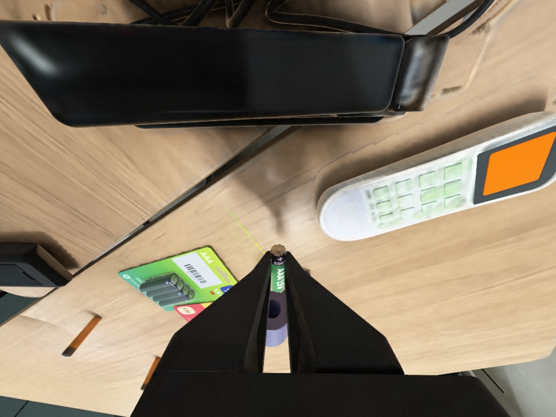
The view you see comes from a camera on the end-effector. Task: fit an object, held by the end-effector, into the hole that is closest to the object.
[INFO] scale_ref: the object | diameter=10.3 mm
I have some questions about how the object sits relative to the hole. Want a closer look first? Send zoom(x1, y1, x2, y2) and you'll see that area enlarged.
zoom(230, 220, 330, 320)
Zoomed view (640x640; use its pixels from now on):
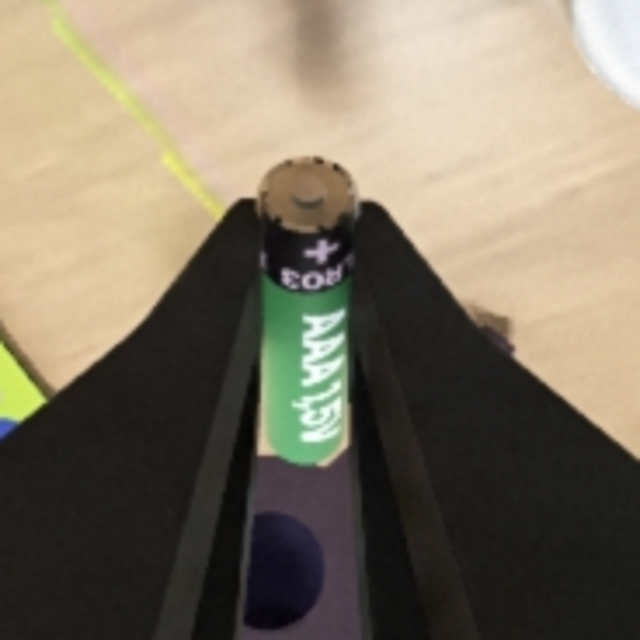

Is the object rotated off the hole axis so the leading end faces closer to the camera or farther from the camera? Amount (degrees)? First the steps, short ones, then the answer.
If it were straight, the object would be seen about 33° from end-on
It's seen about 29° from end-on
Its rear end leans 33 - 29 = 4° closer to the camera, so its leading end points farther from the camera
So: farther, 4°

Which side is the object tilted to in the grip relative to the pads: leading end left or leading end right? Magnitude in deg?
right, 1°

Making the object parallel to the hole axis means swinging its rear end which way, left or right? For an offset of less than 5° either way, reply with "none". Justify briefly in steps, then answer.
Leading end at (305,425)
30 mm back along its center line: (306,275)
If it were straight, that would be at (308,259)
The difference has a component of 2.2 px left
At about 9.31 px/mm, that's 2.2 / 9.31 = 0.2 mm
Its rear end leans asin(0.2 / 30) = 0° that way
So: none

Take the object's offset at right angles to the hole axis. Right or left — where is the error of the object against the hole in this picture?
Right

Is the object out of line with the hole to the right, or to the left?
right
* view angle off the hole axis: 27°
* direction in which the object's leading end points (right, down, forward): [-0.01, 0.81, 0.59]

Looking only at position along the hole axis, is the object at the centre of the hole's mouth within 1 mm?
no
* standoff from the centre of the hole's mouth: 34.6 mm
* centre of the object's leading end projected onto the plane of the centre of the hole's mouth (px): (301,572)
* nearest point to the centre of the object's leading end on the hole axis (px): (267,421)
